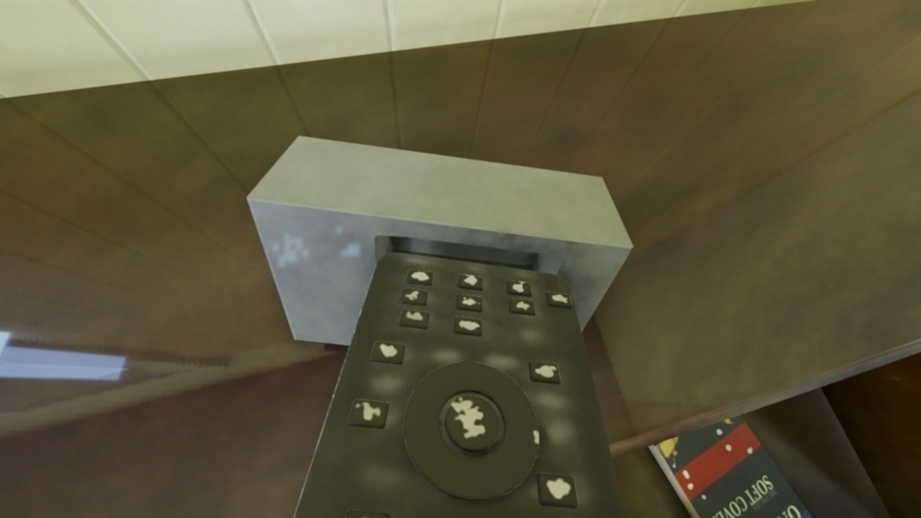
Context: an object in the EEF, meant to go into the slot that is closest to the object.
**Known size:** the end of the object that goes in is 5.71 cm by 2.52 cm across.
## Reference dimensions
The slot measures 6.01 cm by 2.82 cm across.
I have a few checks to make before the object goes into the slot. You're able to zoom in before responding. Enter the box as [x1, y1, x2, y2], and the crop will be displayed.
[220, 58, 680, 518]
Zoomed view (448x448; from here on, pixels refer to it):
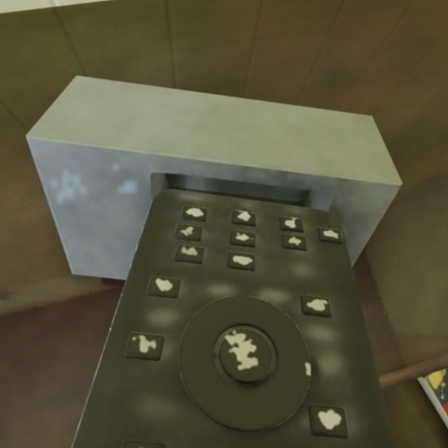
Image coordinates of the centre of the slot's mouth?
[238, 212]
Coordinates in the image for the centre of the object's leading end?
[243, 223]
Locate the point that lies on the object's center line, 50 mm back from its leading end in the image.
[236, 386]
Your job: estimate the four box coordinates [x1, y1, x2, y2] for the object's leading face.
[162, 185, 333, 255]
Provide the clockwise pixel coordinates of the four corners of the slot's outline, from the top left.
[150, 170], [335, 193], [312, 246], [153, 228]
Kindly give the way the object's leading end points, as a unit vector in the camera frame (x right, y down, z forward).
[0.05, -0.67, 0.74]
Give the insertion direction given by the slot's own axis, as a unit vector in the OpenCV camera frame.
[0.05, -0.69, 0.73]
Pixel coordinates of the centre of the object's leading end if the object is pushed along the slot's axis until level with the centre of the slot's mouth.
[244, 207]
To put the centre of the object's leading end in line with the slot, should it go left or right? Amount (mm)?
Left, 1.8 mm
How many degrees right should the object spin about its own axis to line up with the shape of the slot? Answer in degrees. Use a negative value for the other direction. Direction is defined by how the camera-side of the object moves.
-1
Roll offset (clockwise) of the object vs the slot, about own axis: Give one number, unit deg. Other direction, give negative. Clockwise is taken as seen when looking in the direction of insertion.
1
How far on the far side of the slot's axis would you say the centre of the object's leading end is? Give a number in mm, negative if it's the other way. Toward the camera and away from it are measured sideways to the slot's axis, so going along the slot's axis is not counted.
-2.4
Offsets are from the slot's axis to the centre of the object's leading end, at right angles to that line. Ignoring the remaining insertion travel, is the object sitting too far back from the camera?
No.
